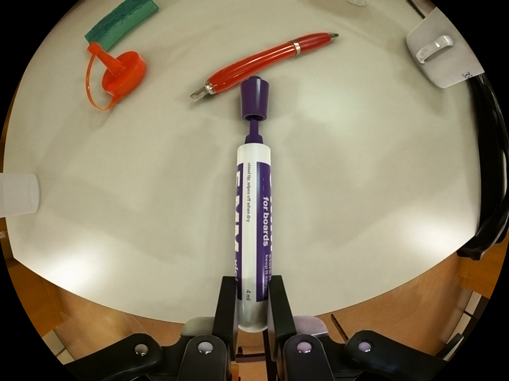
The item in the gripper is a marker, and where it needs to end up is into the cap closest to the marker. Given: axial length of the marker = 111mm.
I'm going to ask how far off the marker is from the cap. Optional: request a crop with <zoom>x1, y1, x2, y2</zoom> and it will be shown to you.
<zoom>200, 90, 300, 190</zoom>
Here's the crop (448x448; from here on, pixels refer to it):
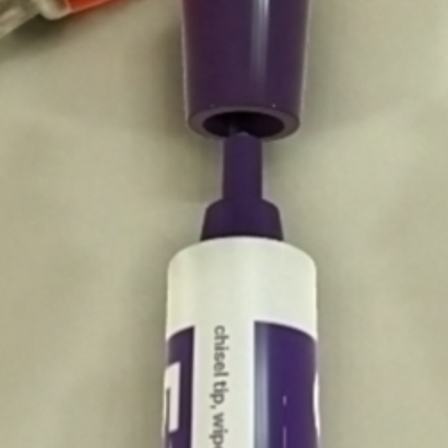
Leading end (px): (242, 132)
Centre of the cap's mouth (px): (243, 125)
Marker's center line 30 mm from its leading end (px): (241, 356)
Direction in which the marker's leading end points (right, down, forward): [0.00, -0.98, 0.19]
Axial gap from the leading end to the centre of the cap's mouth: 3.8 mm
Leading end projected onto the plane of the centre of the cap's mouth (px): (243, 104)

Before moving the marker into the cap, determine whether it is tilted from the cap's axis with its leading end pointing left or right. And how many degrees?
Left, 1 degree

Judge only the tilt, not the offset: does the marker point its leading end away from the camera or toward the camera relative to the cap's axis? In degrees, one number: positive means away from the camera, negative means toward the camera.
+14

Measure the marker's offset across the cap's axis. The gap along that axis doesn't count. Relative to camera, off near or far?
Near
